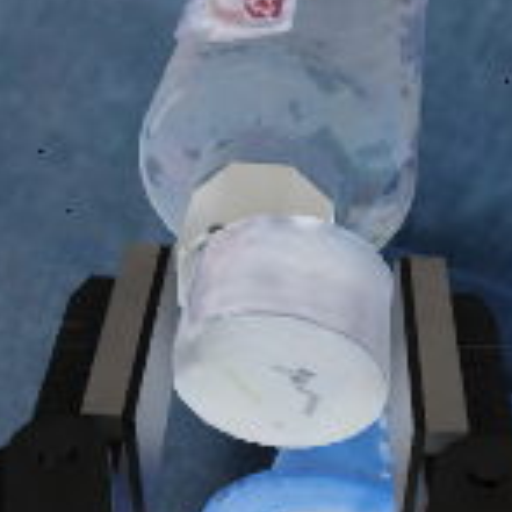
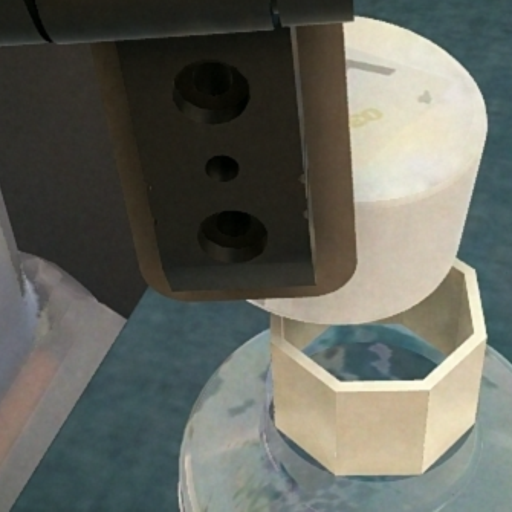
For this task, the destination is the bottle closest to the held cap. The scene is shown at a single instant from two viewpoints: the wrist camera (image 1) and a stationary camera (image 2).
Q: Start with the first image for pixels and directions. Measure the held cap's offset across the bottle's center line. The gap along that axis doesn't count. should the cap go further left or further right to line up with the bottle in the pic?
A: further left

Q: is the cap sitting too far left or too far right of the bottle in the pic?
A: too far right

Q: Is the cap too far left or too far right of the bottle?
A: right

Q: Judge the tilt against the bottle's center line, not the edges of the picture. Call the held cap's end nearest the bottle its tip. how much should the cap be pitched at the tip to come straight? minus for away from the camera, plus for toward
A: -6°

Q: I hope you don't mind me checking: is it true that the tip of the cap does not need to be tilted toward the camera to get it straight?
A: Yes

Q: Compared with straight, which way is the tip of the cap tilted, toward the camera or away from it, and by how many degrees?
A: Toward the camera, 6°

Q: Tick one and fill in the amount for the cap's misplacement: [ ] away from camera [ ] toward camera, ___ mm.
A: Toward camera, 7.1 mm

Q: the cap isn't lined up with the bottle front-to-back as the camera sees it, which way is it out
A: forward, toward the camera
